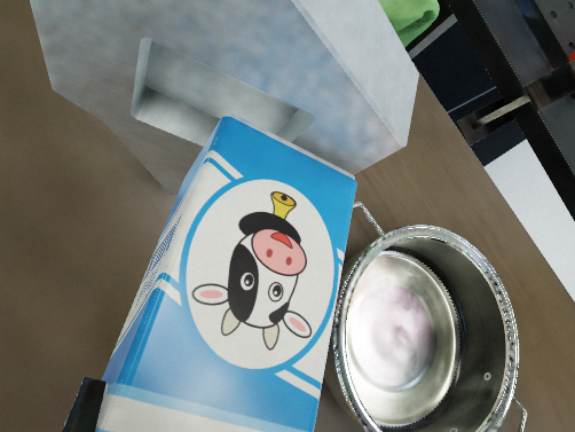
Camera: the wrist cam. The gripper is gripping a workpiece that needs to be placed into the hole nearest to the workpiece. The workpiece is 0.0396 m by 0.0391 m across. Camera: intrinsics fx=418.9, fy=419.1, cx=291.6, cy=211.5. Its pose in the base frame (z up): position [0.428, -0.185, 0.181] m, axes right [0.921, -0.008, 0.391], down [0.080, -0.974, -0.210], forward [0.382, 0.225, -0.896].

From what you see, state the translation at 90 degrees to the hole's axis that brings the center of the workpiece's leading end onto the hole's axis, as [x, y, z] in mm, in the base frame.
[-19.5, 5.5, 11.2]

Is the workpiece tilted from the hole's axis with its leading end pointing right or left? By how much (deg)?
Right, 1.2°

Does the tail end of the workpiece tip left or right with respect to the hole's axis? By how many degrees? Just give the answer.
Left, 1.2°

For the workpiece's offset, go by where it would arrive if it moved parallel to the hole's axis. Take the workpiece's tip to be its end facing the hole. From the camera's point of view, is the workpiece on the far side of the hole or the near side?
The far side

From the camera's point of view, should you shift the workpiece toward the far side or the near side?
The near side

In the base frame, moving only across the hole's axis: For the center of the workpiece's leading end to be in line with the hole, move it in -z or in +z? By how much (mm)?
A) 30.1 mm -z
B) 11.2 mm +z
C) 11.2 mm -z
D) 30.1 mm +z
B

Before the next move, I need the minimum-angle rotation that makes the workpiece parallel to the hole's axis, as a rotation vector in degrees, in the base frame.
[9, -3, 3]

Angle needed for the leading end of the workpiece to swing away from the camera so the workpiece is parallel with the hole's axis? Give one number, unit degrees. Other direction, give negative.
-10.1
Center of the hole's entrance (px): [214, 117]
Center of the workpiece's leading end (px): [266, 174]
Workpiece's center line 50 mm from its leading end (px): [214, 347]
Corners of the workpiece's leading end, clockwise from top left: [227, 105], [359, 174], [294, 221], [187, 173]
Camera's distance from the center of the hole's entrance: 11.1 cm
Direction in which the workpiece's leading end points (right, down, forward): [0.22, -0.85, 0.48]
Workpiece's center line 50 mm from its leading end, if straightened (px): [215, 350]
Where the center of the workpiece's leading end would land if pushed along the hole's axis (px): [270, 161]
